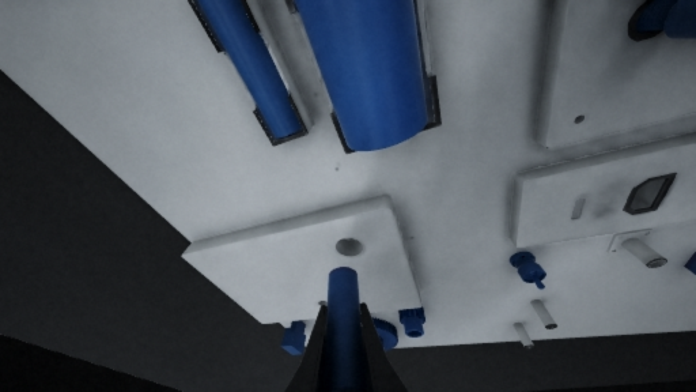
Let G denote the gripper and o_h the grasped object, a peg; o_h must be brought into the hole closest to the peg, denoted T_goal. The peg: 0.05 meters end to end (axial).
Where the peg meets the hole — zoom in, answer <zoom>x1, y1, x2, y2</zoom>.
<zoom>220, 172, 440, 392</zoom>
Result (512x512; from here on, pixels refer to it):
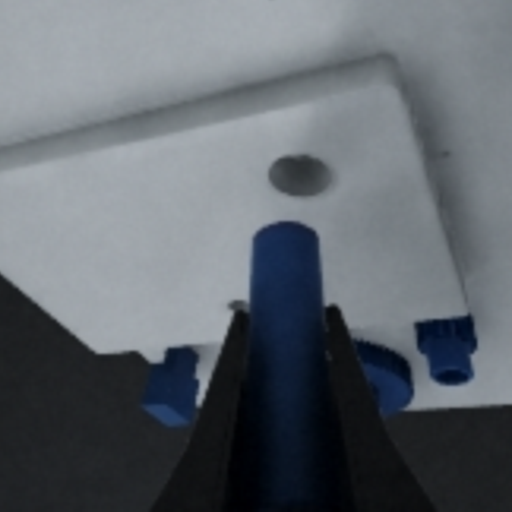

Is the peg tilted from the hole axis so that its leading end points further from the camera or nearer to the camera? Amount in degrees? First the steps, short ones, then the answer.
If it were straight, the peg would be seen about 56° from end-on
It's seen about 55° from end-on
Its rear end leans 56 - 55 = 1° nearer to the camera, so its leading end points further from the camera
Answer: 1° further

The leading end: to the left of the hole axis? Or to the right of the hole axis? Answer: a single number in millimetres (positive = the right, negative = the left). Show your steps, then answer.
Leading end at (285, 241), hole at (299, 176)
Gap along the axis ≈ 19.7 mm
Pushed straight in, it lands at (292, 176)
Its miss has a component of 7.6 px to the left
Scale that way ≈ 3.74 px/mm
Offset = 7.6 / 3.74 = 2.0 mm
Answer: -2.0

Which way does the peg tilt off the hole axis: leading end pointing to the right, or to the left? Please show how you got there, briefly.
Leading end at (285, 241)
30 mm back along its center line: (289, 380)
If it were straight, that would be at (271, 381)
The difference has a component of 18.2 px to the right
At about 5.32 px/mm, that's 18.2 / 5.32 = 3.4 mm
Its rear end leans asin(3.4 / 30) = 7° that way, so its leading end points to the left
Answer: Left
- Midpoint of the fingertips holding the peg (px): (292, 330)
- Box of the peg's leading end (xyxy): [251, 219, 319, 260]
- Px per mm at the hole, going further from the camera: 2.5
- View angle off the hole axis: 50°
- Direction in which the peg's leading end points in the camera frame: [-0.04, -0.57, 0.82]
